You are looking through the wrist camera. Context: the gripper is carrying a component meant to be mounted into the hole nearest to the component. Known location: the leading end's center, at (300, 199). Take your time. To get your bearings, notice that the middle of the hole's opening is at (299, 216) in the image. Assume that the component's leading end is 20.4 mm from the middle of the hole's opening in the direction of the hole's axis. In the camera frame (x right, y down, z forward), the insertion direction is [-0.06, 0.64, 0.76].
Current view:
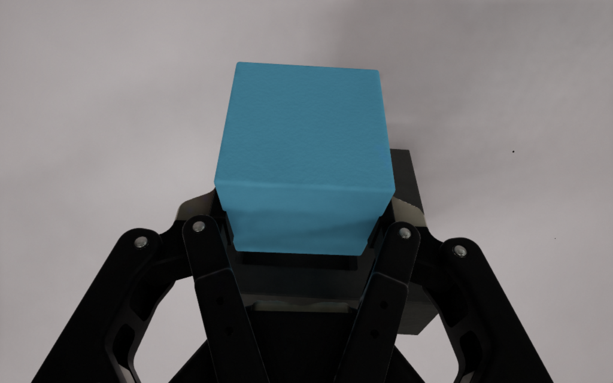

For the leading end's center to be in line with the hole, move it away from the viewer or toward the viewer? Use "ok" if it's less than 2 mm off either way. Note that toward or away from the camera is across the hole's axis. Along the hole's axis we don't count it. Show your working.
Leading end at (300, 199), hole at (299, 216)
Gap along the axis ≈ 20.4 mm
Pushed straight in, it lands at (298, 221)
Its miss has a component of 5.1 px toward the viewer
Scale that way ≈ 1.43 px/mm
Offset = 5.1 / 1.43 = 3.6 mm
Answer: Away
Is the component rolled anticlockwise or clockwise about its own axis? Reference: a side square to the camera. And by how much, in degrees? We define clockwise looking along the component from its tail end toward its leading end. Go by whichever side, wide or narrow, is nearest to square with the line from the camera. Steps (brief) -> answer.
Across its leading end, its midline runs from (242, 196) to (357, 201)
Square to the camera, that would run from (243, 194) to (357, 203)
So it's rolled about 2° anticlockwise
Answer: Anticlockwise, 2°
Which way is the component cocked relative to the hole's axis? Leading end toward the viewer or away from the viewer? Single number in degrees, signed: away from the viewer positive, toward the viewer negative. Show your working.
If it were straight, the component would be seen about 39° from end-on
It's seen about 30° from end-on
Its tail end leans 39 - 30 = 9° toward the viewer, so its leading end points away from the viewer
Answer: 9
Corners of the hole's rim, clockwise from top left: (251, 172), (351, 178), (357, 270), (234, 263)
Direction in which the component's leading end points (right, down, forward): [-0.06, 0.52, 0.85]
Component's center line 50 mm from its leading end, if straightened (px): (306, 122)
